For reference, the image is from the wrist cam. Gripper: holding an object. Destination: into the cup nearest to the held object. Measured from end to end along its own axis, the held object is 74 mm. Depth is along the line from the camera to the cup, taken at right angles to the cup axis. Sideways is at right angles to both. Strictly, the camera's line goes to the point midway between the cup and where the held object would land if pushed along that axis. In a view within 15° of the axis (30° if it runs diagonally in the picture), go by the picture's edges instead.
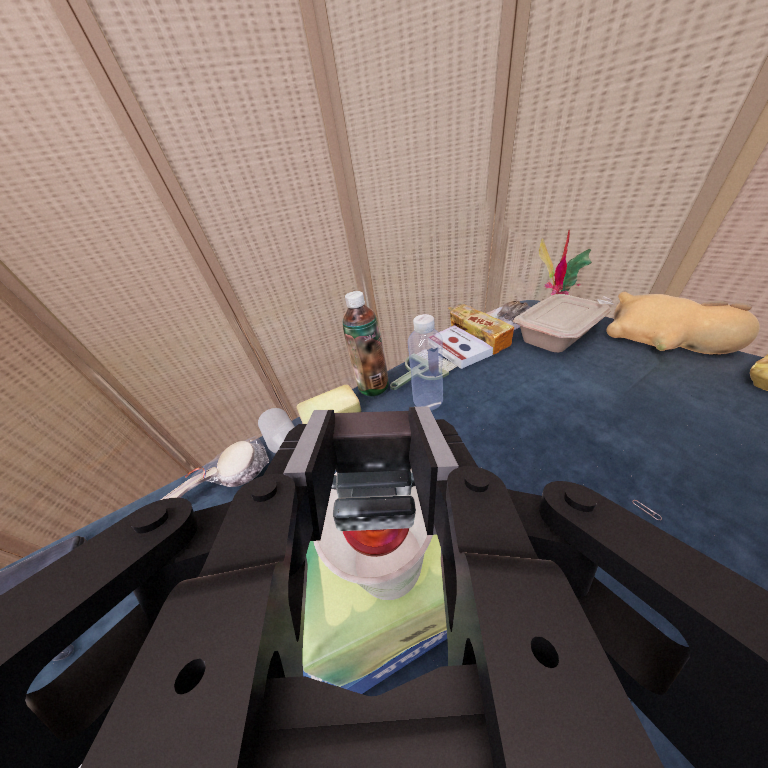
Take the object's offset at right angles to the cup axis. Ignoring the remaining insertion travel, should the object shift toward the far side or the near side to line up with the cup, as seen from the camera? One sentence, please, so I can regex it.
It should shift toward the far side.
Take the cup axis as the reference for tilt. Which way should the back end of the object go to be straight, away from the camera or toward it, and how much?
Away from the camera, 4 degrees.
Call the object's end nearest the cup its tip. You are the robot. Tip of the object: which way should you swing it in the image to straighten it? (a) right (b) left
a
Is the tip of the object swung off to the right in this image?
No.
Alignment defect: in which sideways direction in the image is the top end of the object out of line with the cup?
Right
